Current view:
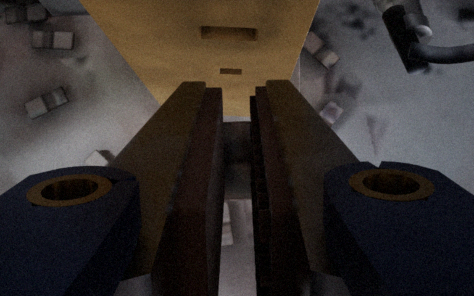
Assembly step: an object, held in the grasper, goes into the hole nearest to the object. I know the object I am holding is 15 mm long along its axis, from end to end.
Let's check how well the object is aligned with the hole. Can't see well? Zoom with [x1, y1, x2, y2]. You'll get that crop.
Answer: [120, 0, 410, 290]
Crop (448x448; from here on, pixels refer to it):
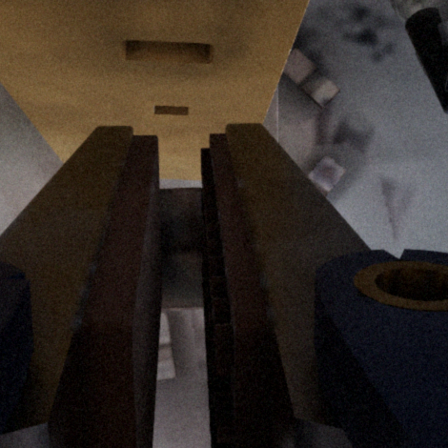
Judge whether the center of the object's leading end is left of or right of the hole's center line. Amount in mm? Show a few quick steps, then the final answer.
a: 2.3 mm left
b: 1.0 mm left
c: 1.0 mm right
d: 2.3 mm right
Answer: Leading end at (178, 189), hole at (166, 52)
Gap along the axis ≈ 17.0 mm
Pushed straight in, it lands at (184, 60)
Its miss has a component of 18.2 px right
Scale that way ≈ 7.79 px/mm
Offset = 18.2 / 7.79 = 2.3 mm
=> d
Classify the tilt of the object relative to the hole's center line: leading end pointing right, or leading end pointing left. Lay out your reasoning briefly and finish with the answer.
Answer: Leading end at (178, 189)
10 mm back along its center line: (181, 267)
If it were straight, that would be at (174, 267)
The difference has a component of 6.7 px right
At about 7.91 px/mm, that's 6.7 / 7.91 = 0.8 mm
Its rear end leans asin(0.8 / 10) = 5° that way, so its leading end points left
=> Left
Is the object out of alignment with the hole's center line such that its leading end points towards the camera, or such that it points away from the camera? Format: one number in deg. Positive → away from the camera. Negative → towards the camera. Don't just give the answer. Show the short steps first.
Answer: Leading end at (178, 189)
10 mm back along its center line: (181, 267)
If it were straight, that would be at (174, 267)
The difference has a component of 0.1 px towards the camera
At about 0.53 px/mm, that's 0.1 / 0.53 = 0.2 mm
Its rear end leans asin(0.2 / 10) = 1° that way, so its leading end points away from the camera
=> 1
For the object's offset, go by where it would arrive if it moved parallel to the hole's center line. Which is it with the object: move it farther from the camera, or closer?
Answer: Move it closer to the camera, 2.9 mm.
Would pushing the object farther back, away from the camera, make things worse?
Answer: Yes
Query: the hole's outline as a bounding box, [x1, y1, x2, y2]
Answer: [115, 39, 216, 63]
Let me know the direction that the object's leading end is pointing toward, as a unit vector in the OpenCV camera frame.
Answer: [-0.04, -0.99, 0.13]
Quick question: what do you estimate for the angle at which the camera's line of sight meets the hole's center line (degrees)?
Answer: 72°
